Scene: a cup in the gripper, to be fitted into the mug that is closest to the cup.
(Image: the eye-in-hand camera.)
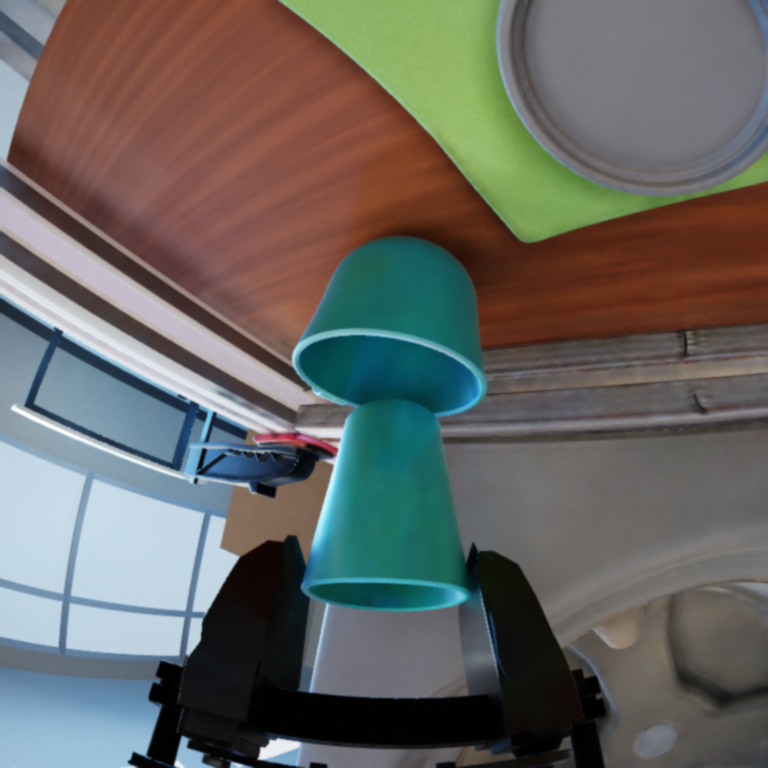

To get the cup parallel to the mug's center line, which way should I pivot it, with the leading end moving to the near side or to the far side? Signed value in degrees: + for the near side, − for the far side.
19.7

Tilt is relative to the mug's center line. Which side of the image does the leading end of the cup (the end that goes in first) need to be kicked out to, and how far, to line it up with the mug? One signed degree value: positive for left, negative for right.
-5.8°

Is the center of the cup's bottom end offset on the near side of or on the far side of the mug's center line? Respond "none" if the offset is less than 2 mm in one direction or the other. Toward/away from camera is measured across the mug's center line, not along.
far side

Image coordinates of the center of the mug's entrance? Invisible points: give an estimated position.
x=387, y=384

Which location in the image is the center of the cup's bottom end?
x=392, y=427

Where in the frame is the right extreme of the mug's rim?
x=477, y=399

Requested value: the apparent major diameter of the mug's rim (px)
184 px

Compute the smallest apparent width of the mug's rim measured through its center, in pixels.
74 px

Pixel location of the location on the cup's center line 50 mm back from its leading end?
x=386, y=587

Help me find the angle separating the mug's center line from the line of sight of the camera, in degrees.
67.3°

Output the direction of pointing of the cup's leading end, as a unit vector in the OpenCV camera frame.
[0.04, -0.74, 0.67]

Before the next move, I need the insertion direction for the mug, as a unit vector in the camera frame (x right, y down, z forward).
[0.17, -0.91, 0.38]

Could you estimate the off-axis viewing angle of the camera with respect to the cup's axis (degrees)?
54.2°

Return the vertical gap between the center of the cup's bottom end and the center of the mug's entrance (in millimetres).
9.7 mm

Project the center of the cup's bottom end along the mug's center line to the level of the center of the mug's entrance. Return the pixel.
x=397, y=399

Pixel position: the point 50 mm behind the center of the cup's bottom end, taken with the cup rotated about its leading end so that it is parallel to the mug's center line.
x=364, y=587

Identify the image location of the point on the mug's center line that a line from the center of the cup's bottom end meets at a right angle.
x=382, y=414
